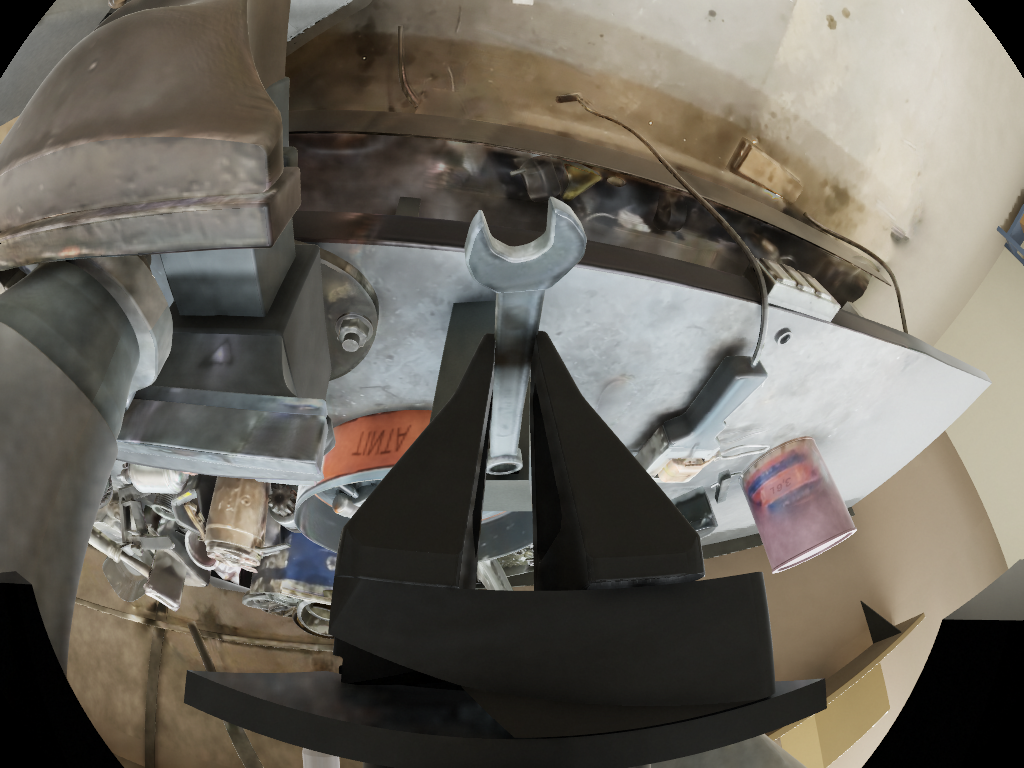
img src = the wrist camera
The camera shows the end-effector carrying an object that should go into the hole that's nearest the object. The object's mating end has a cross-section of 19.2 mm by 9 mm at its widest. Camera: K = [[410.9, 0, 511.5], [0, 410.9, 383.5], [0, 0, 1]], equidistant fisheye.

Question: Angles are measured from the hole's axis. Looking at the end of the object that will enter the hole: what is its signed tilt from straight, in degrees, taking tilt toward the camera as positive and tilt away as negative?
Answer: -11°

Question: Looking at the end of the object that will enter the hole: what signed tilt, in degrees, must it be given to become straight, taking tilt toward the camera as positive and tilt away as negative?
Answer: 11°

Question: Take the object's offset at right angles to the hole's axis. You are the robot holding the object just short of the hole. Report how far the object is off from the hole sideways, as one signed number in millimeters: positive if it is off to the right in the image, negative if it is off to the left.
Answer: +1 mm

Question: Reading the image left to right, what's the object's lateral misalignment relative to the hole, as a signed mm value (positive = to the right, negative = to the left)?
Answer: +1 mm

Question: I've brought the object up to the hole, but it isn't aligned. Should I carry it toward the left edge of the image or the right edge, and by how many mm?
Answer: The left edge, 1 mm

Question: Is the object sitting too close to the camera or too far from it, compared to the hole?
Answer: Too close

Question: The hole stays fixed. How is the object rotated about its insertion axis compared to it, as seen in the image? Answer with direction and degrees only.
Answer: counterclockwise 9 degrees

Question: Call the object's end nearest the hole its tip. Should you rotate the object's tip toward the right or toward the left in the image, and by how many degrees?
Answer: Toward the right, 6°

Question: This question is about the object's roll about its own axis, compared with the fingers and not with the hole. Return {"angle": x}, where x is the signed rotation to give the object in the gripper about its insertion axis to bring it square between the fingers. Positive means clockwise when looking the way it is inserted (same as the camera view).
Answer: {"angle": 8}

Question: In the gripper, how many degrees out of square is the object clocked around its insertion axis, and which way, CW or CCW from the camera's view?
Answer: 8° CCW
